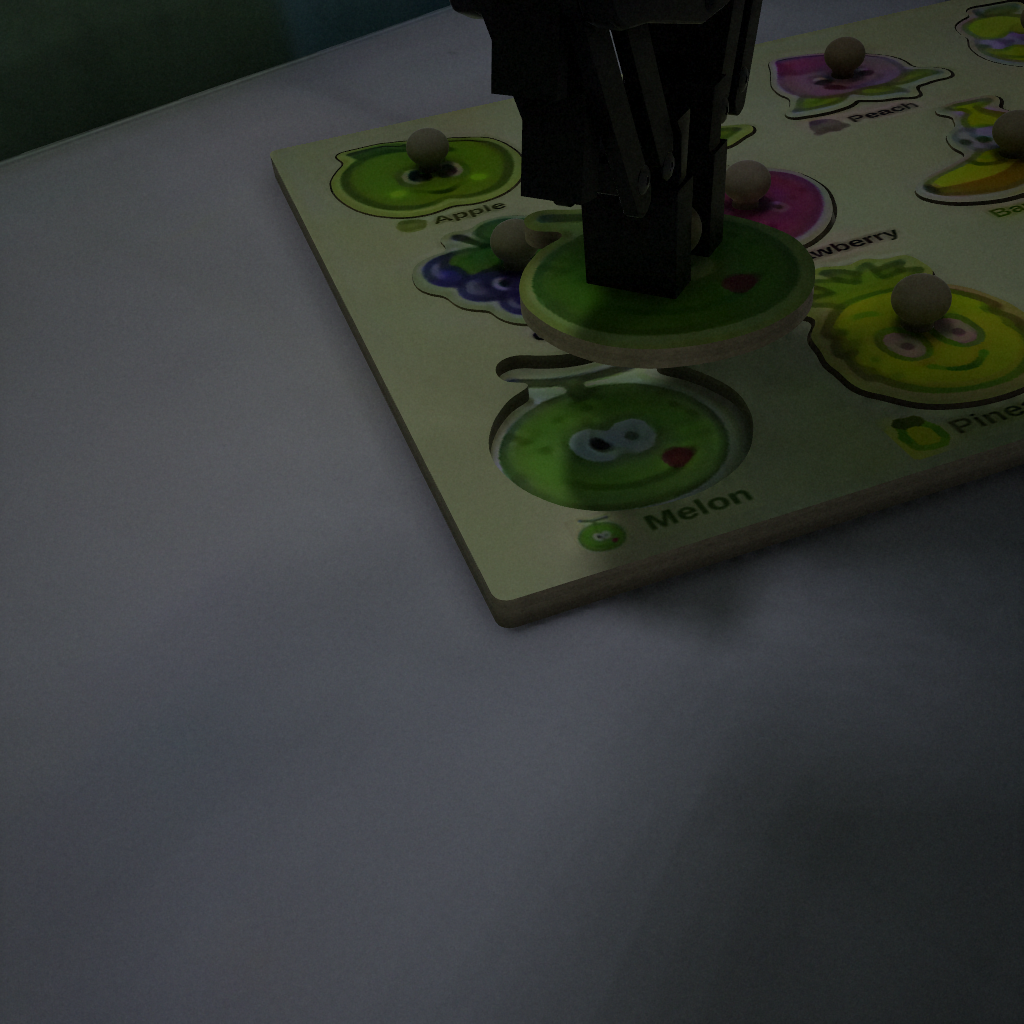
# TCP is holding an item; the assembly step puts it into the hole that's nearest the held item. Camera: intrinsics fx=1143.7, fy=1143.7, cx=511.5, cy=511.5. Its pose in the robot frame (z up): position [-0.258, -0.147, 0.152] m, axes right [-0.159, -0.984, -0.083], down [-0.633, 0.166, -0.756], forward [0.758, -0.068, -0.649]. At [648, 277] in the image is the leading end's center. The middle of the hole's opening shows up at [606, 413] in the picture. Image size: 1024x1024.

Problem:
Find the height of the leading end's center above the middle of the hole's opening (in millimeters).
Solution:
35 mm
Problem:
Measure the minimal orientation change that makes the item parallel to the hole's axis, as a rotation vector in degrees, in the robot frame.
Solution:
[0, -1, 0]
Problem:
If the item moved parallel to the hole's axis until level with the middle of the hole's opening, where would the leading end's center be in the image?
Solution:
[649, 426]
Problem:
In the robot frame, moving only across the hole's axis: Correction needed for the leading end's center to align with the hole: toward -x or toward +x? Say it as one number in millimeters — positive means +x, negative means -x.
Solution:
7
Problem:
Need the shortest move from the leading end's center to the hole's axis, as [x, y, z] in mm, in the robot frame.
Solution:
[7.0, 7.5, 0.0]
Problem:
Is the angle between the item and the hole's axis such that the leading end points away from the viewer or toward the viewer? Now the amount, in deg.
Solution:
toward, 1 degree
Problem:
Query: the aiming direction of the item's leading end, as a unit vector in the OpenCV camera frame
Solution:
[0.08, 0.76, 0.64]
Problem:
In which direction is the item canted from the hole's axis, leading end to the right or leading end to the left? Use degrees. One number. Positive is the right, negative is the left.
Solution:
0
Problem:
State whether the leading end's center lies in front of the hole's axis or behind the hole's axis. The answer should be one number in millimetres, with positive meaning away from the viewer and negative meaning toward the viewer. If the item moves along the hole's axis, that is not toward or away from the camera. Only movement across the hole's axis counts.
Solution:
-5
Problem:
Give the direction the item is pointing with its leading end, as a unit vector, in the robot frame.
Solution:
[-0.01, 0.00, -1.00]
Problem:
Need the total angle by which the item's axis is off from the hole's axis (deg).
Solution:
1 degree
